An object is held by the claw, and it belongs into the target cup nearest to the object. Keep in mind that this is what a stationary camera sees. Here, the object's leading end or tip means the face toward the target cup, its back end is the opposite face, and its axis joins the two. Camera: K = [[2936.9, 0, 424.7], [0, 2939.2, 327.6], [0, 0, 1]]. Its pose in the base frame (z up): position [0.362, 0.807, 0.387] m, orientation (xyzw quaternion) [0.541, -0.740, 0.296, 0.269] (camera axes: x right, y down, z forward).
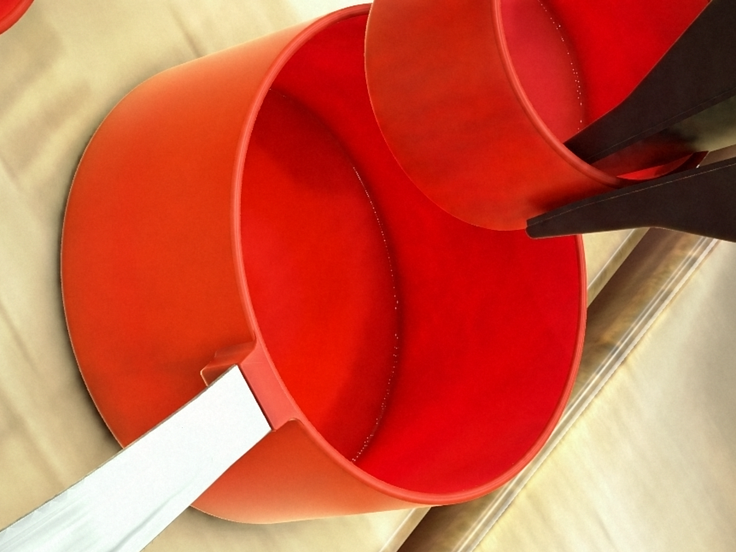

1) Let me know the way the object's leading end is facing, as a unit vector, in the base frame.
[-0.07, -0.08, -0.99]
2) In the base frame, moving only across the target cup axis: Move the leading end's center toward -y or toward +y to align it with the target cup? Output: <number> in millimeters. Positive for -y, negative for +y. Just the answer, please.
-5.0
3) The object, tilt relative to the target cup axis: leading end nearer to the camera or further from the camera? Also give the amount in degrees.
4.8° further
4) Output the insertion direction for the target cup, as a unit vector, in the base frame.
[0.00, 0.00, -1.00]
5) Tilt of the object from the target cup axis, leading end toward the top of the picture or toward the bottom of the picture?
Down
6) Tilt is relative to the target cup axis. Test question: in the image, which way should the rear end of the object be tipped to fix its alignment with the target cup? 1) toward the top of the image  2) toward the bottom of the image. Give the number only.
2
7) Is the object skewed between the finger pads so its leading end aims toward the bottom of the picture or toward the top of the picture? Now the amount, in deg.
1.5° up
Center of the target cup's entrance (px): [420, 251]
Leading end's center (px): [472, 87]
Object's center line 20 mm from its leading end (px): [552, 56]
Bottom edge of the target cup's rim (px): [480, 487]
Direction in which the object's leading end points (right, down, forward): [-0.64, 0.19, 0.74]
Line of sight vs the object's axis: 44.6°
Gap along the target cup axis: 17.3 mm
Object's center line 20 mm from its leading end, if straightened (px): [561, 62]
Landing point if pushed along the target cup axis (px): [400, 107]
